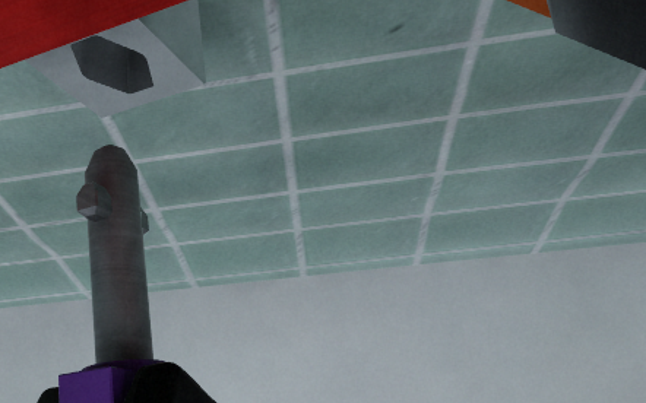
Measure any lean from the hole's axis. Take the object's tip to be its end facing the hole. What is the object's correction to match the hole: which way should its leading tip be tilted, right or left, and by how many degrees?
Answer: Right, 2 degrees
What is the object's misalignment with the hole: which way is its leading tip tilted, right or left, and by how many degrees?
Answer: Left, 2 degrees
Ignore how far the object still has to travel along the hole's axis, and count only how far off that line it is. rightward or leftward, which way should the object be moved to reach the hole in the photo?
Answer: rightward
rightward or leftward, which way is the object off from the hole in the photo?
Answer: leftward
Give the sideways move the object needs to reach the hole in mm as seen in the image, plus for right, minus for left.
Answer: +1.4 mm
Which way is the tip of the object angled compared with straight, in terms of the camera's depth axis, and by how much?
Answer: Toward the camera, 3°
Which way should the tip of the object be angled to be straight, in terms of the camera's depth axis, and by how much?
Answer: Away from the camera, 3°
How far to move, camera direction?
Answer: 1.5 mm away from the camera.
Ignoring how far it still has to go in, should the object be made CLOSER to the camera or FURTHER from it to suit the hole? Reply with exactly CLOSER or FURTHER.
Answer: FURTHER
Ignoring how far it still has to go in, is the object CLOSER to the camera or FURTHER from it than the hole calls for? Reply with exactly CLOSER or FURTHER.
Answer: CLOSER
